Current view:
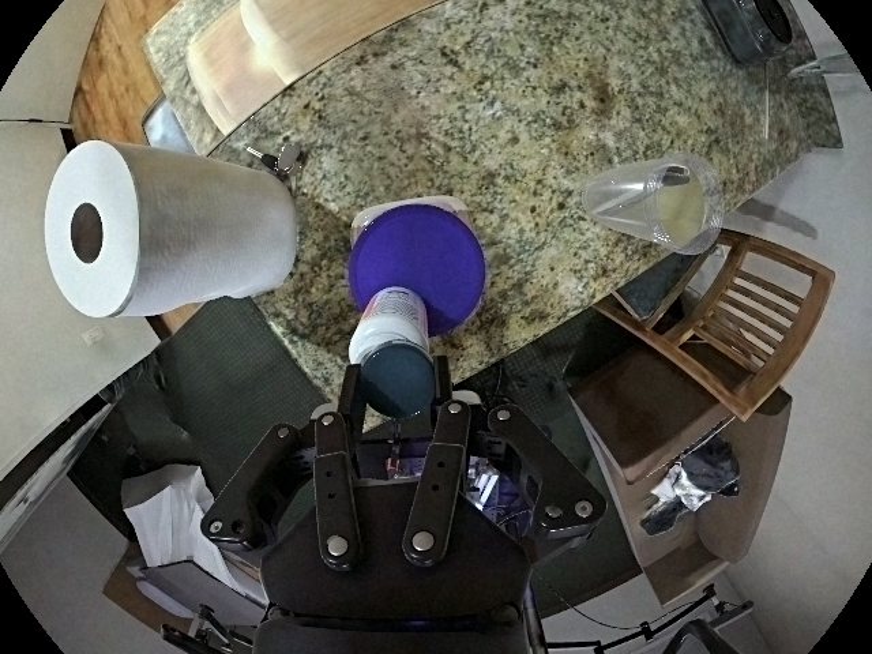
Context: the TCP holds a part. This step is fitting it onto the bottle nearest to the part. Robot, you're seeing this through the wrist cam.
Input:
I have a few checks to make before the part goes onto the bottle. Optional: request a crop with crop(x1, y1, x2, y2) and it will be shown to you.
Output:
crop(310, 280, 490, 460)
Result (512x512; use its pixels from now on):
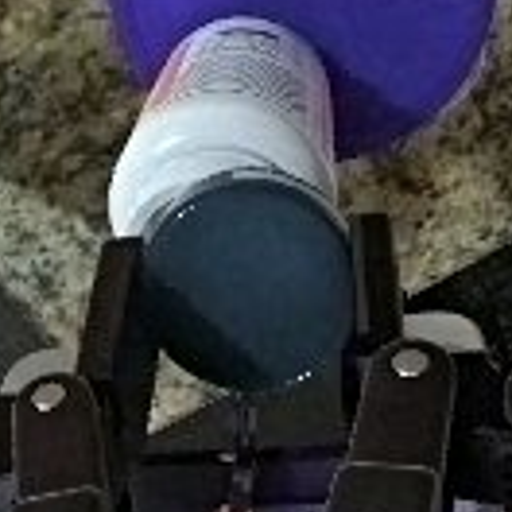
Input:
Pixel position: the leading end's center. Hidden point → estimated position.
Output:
(254, 268)
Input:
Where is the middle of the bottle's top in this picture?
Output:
(212, 263)
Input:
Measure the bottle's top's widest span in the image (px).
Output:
185
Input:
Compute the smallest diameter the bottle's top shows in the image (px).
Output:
161
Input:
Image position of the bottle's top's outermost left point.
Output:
(120, 249)
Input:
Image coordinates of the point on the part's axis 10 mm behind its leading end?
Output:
(250, 287)
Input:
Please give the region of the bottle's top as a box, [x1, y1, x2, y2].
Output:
[121, 178, 305, 342]
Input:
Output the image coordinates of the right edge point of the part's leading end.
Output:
(358, 284)
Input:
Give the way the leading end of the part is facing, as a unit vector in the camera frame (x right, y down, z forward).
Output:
[-0.02, -0.20, 0.98]
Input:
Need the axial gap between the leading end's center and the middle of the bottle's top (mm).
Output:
10
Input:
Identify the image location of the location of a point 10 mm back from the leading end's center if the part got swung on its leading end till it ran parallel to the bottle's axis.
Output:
(252, 295)
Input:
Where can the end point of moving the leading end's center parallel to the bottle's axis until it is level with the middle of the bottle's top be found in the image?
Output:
(257, 243)
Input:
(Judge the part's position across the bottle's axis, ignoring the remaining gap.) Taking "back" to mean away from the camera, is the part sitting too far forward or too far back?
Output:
too far forward
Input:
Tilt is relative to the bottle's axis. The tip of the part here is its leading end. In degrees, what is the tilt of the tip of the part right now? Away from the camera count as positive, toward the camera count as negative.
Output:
+8.0°
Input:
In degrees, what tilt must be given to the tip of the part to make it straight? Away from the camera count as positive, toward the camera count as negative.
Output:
-8.0°
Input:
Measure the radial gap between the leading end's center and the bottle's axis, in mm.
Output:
10
